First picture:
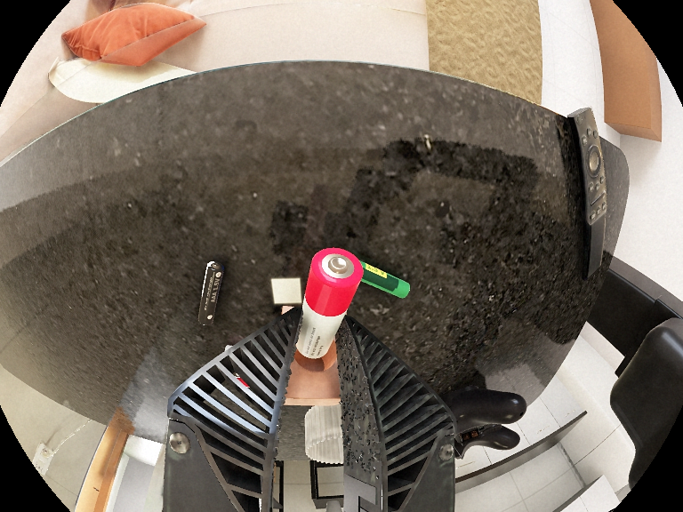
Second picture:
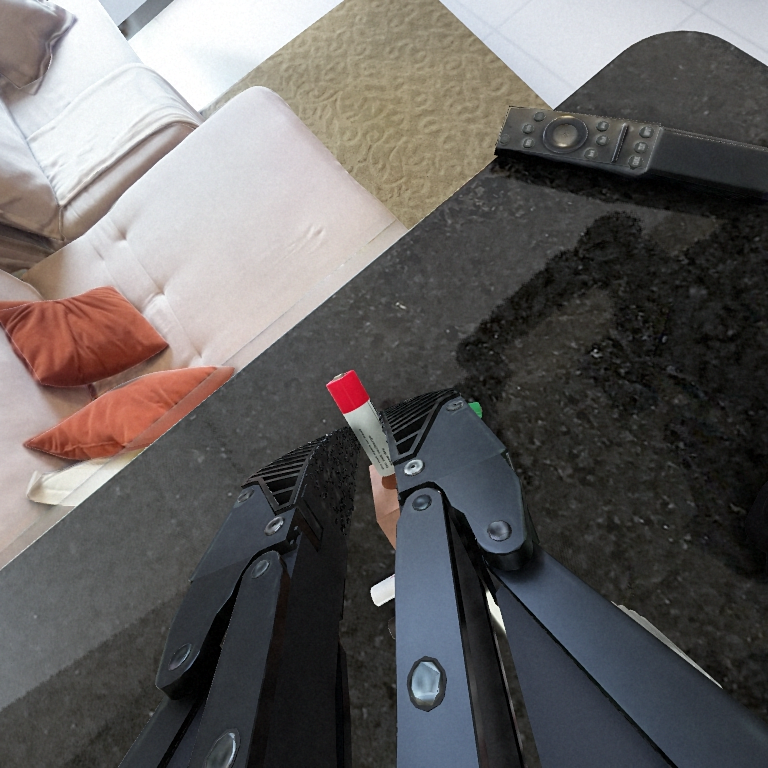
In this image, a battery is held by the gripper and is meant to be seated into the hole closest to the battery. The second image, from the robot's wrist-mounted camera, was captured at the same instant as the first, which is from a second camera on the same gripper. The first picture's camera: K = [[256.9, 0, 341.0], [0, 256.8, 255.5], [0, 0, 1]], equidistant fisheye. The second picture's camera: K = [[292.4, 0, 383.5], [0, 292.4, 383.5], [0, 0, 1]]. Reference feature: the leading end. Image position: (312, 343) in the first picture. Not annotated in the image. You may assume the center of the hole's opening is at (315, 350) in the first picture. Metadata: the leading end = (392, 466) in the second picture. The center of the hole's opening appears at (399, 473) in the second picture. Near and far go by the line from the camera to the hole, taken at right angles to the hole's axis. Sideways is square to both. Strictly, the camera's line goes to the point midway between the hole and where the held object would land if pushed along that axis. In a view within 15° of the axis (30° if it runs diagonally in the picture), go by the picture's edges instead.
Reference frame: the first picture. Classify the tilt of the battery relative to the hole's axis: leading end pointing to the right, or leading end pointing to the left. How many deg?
4° right
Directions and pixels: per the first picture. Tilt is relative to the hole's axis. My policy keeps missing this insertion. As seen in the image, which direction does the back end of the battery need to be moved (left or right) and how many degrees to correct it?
Right, 4 degrees
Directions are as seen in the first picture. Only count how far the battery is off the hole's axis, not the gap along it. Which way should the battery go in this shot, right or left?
It should go right.
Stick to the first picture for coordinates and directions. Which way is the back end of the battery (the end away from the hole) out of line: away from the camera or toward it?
Away from the camera
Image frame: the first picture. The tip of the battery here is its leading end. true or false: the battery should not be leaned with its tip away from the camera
false
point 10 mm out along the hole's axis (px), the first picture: (319, 342)
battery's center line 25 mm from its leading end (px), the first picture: (322, 312)
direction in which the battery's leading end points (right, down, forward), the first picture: [-0.22, 0.69, 0.69]
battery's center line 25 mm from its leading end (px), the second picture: (366, 422)
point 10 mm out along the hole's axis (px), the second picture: (390, 457)
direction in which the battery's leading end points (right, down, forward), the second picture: [0.48, 0.86, 0.18]
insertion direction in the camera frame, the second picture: [0.45, 0.85, 0.28]
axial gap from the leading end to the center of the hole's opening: 4 mm
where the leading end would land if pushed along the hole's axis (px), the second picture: (396, 473)
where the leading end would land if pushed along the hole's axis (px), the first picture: (311, 346)
